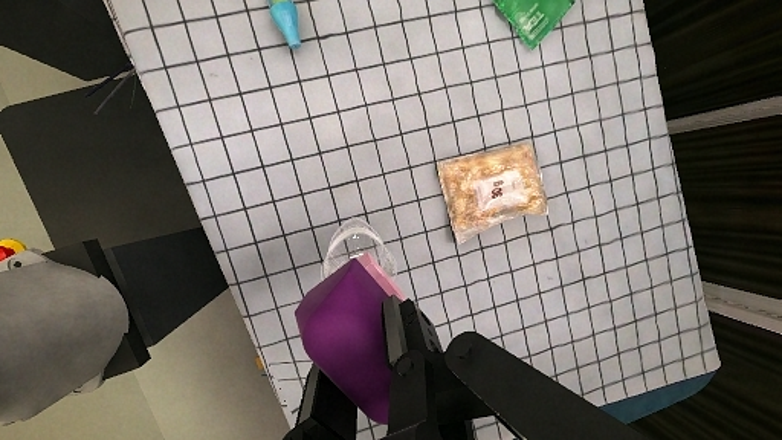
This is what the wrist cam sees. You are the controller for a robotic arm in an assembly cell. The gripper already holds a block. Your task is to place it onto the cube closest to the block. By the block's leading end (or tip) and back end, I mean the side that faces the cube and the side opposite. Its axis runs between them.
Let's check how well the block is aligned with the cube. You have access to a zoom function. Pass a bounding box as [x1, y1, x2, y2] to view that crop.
[250, 200, 470, 420]
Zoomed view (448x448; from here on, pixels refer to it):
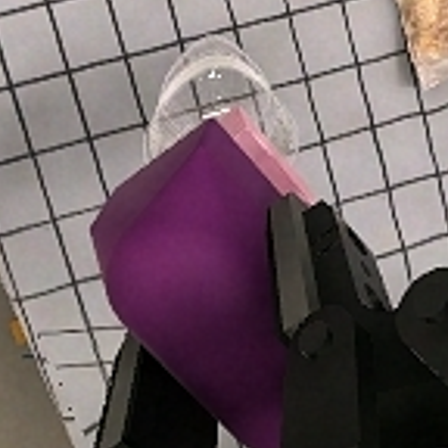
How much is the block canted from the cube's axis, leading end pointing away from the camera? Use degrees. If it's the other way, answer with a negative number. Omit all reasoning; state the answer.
-8
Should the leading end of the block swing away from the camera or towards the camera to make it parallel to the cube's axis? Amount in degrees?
Away, 8°
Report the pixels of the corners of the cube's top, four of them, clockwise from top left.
[148, 210], [246, 126], [329, 221], [236, 303]
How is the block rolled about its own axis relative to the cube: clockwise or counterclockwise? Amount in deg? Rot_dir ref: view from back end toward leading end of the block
Clockwise, 2°
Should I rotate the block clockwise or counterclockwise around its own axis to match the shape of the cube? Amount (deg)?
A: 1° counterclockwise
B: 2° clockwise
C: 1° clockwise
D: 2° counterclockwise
D
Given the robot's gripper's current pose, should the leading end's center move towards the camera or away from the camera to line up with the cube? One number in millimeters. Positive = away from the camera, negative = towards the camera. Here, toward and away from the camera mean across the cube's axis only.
-0.3
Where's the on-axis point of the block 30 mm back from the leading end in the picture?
[238, 338]
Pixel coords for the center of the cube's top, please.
[241, 215]
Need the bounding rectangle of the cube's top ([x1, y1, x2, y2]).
[148, 126, 329, 303]
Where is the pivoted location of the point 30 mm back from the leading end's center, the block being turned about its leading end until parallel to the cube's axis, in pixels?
[257, 315]
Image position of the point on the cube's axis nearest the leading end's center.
[246, 246]
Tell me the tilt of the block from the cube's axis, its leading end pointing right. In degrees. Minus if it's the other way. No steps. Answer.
8
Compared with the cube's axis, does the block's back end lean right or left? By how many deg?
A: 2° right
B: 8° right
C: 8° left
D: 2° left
C
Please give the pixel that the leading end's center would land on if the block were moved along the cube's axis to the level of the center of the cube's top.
[240, 217]
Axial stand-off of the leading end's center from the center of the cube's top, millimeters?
19.1 mm
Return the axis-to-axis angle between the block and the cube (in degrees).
11°
